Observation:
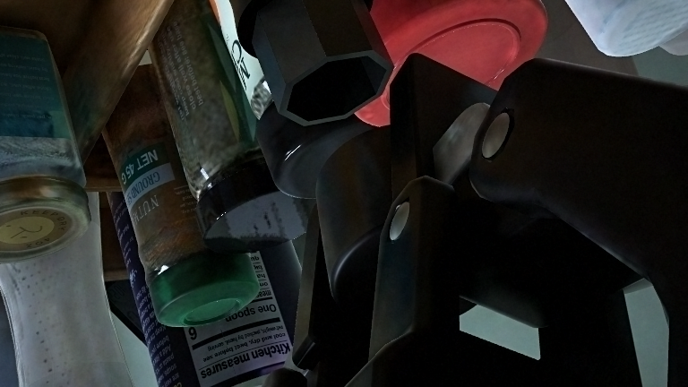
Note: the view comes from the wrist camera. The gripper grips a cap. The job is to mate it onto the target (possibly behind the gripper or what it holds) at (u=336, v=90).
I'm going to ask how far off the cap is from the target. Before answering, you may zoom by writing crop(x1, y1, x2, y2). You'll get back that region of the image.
crop(190, 0, 500, 310)
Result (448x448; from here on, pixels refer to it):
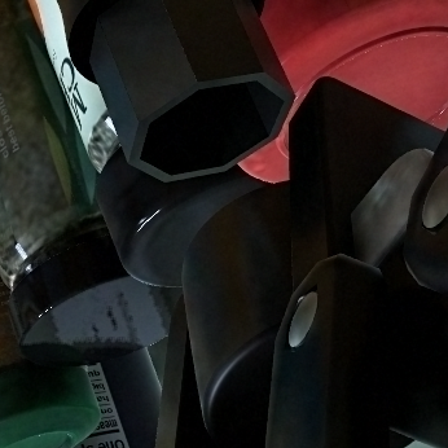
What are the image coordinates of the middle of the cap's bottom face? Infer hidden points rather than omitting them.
[293, 266]
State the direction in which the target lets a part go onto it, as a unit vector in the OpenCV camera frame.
[-0.34, -0.85, 0.40]
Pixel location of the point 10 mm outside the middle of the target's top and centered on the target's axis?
[240, 199]
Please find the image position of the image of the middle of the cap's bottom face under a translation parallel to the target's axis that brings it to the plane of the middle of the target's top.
[234, 129]
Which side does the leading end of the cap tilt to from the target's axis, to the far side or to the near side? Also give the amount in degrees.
22.4° to the far side
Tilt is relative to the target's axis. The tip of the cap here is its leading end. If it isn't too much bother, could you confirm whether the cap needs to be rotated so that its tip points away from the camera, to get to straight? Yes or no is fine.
No
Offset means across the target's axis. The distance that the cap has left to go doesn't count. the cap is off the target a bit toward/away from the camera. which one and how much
away, 1.9 mm
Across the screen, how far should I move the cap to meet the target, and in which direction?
2.6 mm to the left
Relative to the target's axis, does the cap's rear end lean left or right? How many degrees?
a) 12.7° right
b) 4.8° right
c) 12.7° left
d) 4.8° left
d
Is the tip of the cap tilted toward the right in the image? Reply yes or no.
yes
